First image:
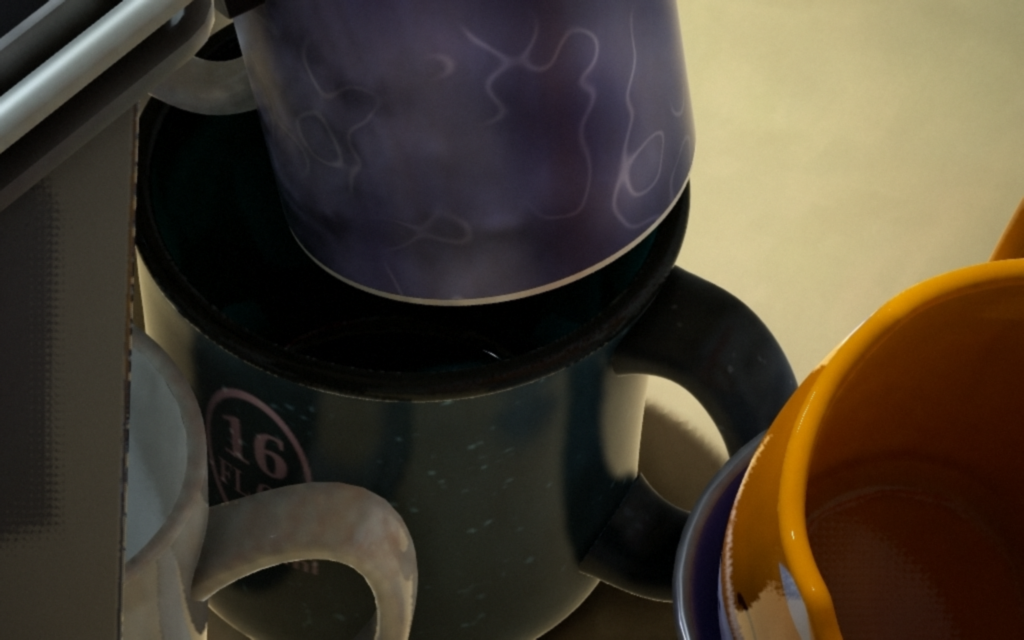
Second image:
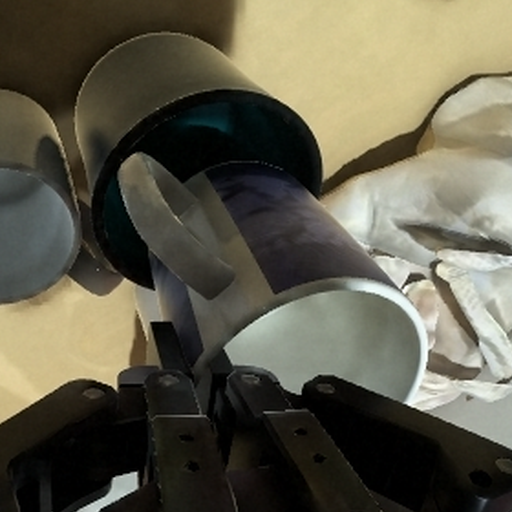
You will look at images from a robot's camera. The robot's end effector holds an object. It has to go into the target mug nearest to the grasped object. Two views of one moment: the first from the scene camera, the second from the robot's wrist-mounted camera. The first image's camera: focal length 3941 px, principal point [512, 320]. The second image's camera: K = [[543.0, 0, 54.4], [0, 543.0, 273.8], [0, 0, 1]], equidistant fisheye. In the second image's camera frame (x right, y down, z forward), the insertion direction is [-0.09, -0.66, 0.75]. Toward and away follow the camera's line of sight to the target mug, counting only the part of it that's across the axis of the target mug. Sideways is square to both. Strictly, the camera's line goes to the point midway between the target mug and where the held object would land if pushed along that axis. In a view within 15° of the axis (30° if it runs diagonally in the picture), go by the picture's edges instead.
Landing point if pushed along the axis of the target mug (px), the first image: [486, 204]
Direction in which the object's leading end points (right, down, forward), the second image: [0.03, -0.51, 0.86]
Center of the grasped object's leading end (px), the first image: [488, 165]
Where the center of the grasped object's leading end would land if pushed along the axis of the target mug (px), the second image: [228, 230]
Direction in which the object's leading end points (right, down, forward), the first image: [0.15, 0.73, 0.66]
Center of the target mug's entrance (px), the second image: [214, 206]
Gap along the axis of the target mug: 10.2 mm
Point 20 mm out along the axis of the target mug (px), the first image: [413, 96]
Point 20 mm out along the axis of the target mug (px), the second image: [230, 236]
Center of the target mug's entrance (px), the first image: [410, 174]
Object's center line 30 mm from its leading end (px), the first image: [461, 34]
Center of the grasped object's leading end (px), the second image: [236, 245]
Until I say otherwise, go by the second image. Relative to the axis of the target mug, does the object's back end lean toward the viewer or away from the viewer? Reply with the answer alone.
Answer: Toward
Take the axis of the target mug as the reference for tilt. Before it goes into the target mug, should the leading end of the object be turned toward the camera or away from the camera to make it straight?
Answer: toward
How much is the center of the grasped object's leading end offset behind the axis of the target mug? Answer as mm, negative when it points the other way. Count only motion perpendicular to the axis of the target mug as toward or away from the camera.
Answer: +15.4
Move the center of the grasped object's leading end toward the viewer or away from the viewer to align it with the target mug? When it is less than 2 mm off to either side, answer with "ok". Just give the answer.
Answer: Toward
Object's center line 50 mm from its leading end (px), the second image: [271, 312]
